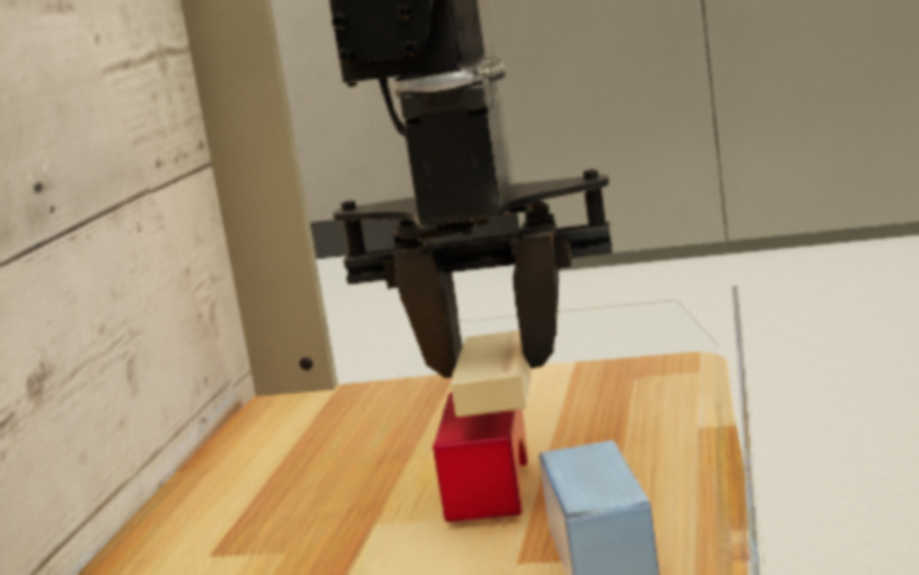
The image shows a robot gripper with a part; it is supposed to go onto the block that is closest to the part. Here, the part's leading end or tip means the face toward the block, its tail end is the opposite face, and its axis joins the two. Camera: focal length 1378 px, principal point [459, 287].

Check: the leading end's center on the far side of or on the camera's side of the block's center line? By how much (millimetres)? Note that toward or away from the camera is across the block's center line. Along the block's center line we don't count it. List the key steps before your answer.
Leading end at [496, 387], block at [477, 412]
Gap along the axis ≈ 10.6 mm
Pushed straight on, it lands at [500, 413]
Its miss has a component of 4.7 px towards the camera
Scale that way ≈ 0.87 px/mm
Offset = 4.7 / 0.87 = 5.4 mm
Answer: Camera's side, 5.4 mm
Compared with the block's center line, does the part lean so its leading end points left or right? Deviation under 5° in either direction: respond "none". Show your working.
Leading end at [496, 387]
10 mm back along its center line: [492, 361]
If it were straight, that would be at [493, 361]
The difference has a component of 0.4 px left
At about 2.68 px/mm, that's 0.4 / 2.68 = 0.1 mm
Its tail end leans asin(0.1 / 10) = 1° that way, so its leading end points right
Answer: none
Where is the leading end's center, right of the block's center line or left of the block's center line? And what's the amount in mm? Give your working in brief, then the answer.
Leading end at [496, 387], block at [477, 412]
Gap along the axis ≈ 10.6 mm
Pushed straight on, it lands at [500, 413]
Its miss has a component of 22.9 px right
Scale that way ≈ 2.64 px/mm
Offset = 22.9 / 2.64 = 8.7 mm
Answer: Right, 8.7 mm
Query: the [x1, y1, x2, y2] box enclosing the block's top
[430, 383, 519, 445]
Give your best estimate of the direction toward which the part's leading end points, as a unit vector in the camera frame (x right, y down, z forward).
[0.16, 0.96, 0.23]
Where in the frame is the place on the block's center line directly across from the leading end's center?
[473, 386]
